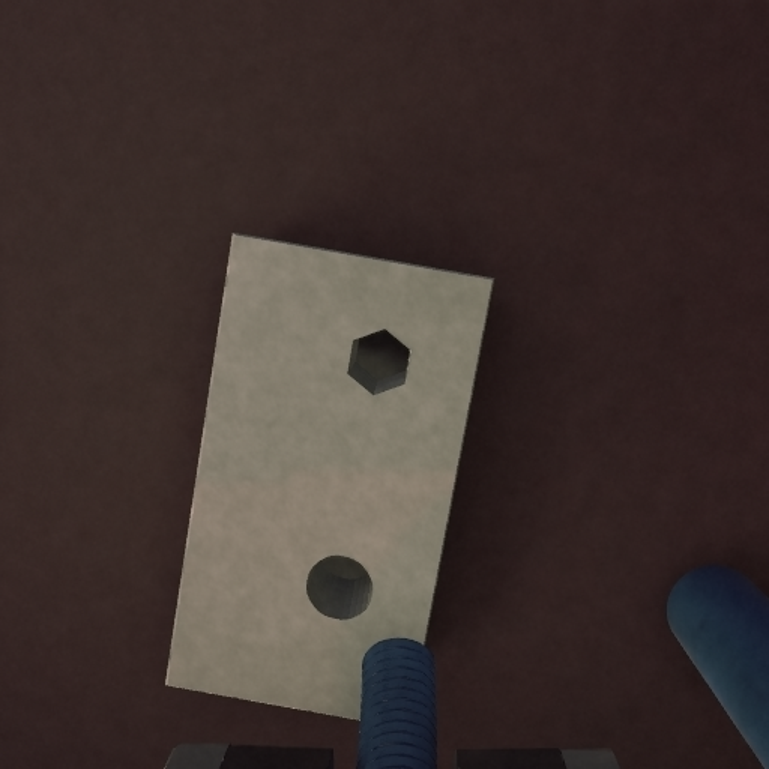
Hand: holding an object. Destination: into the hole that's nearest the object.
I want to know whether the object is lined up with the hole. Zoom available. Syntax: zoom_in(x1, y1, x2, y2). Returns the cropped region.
zoom_in(190, 349, 610, 769)
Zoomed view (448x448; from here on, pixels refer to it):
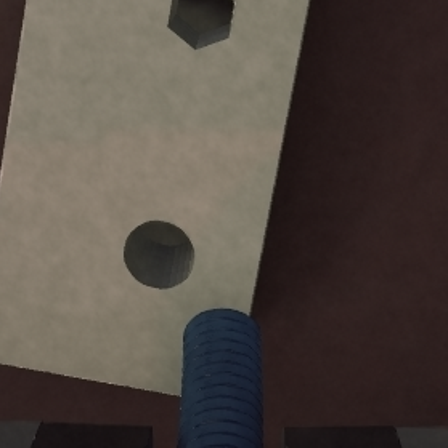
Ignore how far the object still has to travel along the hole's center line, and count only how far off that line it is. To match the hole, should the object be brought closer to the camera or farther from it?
Farther
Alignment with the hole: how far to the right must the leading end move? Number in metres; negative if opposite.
-0.0084
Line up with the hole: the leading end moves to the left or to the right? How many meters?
Left, 0.0084 m
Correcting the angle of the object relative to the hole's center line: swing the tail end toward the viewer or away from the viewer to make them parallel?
Toward
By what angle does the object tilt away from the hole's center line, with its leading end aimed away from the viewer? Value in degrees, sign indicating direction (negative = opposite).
-24
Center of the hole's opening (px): [159, 255]
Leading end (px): [222, 331]
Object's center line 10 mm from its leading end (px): [219, 414]
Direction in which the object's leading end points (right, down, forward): [0.05, -0.51, 0.86]
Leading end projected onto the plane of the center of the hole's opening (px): [226, 239]
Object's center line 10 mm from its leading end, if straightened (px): [220, 378]
